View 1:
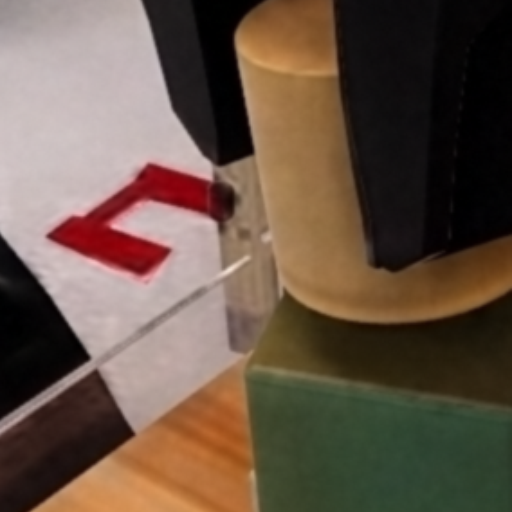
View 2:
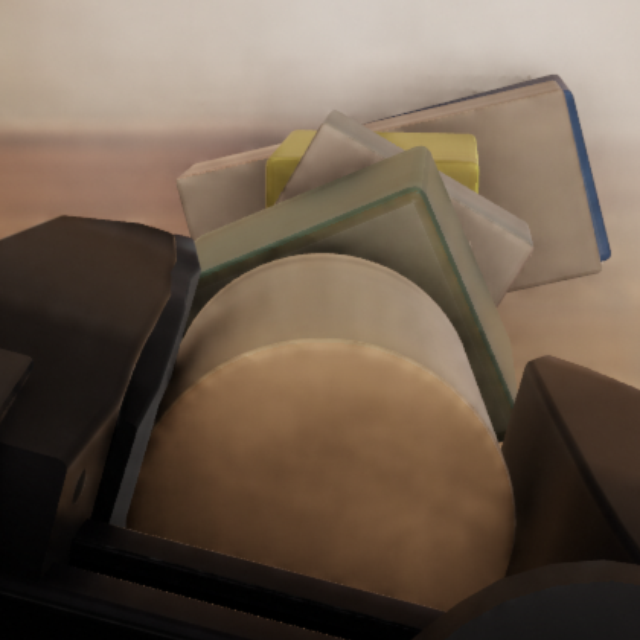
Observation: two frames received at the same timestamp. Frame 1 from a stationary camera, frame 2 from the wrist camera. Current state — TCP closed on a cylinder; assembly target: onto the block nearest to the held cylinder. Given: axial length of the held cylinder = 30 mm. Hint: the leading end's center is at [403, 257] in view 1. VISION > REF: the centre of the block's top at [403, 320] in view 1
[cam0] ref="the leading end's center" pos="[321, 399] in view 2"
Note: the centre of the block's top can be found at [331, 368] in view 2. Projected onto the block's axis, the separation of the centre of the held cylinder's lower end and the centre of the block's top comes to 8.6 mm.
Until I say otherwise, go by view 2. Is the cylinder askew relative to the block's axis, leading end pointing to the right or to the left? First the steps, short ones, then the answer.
Leading end at [321, 399]
30 mm back along its center line: [321, 527]
If it were straight, that would be at [282, 532]
The difference has a component of 35.9 px to the right
At about 14.0 px/mm, that's 35.9 / 14.0 = 2.6 mm
Its rear end leans asin(2.6 / 30) = 5° that way, so its leading end points to the left
Answer: Left
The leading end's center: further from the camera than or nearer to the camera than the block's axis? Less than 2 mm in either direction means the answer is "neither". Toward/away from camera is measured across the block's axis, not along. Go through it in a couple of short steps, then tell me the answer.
View 2: leading end at [321, 399], block at [331, 368]
View 1: leading end at [403, 257], block at [403, 320]
Let g be the gap along the axis, d the offset away from view 2's camera, and s the offset to the right in view 2
s ≈ -0.1 mm
In view 2 it looks 3.0 mm out along the axis: 0.31 g + 0.95 d = 3.0
In view 1 it looks 7.1 mm out along the axis: 0.81 g + 0.34 d + 0.48 s = 7.1
Solving: g = 8.7 mm, d = 0.3 mm
Answer: neither
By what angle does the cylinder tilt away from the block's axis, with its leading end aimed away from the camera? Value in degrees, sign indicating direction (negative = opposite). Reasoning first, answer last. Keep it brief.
Leading end at [321, 399]
30 mm back along its center line: [321, 527]
If it were straight, that would be at [282, 532]
The difference has a component of 15.2 px nearer to the camera
At about 13.02 px/mm, that's 15.2 / 13.02 = 1.2 mm
Its rear end leans asin(1.2 / 30) = 2° that way, so its leading end points further from the camera
Answer: 2
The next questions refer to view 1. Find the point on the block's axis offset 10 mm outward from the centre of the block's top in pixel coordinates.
[399, 248]
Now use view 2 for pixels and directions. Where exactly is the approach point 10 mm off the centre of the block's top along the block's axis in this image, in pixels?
[322, 400]
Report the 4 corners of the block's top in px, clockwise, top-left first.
[136, 300], [420, 183], [527, 436], [248, 541]
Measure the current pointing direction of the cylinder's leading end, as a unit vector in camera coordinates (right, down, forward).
[-0.01, -0.19, 0.98]
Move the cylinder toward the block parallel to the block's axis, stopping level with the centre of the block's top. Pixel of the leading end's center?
[329, 372]
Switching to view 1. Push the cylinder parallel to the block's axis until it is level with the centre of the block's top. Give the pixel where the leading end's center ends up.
[407, 319]
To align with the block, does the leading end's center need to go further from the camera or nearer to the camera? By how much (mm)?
0.2 mm nearer
